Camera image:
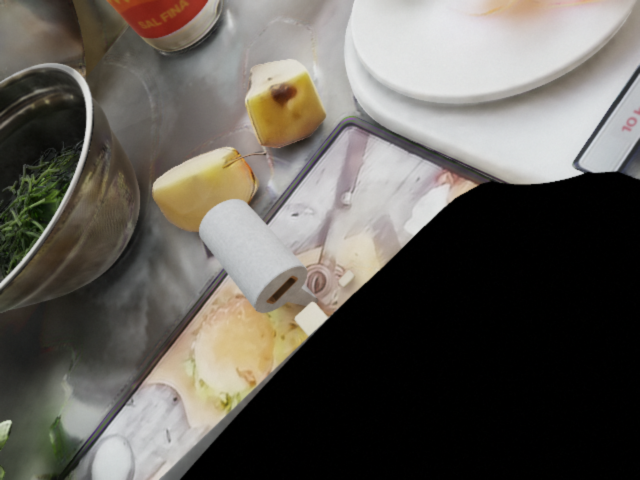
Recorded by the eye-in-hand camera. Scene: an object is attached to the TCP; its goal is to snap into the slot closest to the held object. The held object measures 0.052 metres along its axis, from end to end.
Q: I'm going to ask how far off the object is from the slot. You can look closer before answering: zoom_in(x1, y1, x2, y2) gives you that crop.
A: zoom_in(240, 250, 340, 350)
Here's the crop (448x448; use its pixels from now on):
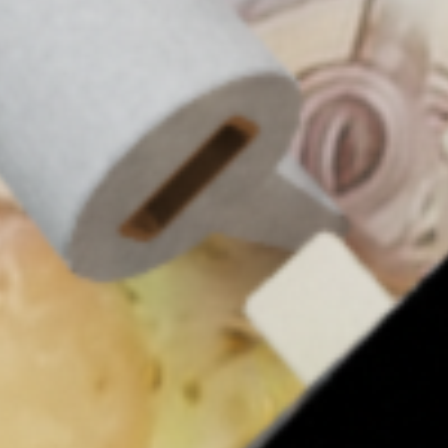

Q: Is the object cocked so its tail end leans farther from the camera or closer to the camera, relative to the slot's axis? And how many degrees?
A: 0.3 degrees farther

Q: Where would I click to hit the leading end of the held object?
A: (286, 267)

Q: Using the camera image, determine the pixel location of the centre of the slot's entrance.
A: (190, 179)

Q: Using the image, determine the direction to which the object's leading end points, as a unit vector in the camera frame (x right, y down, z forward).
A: [-0.63, -0.64, 0.44]

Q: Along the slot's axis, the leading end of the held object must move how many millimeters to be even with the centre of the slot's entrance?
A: 14.0 mm

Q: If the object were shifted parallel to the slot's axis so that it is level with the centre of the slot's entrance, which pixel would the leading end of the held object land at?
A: (203, 169)
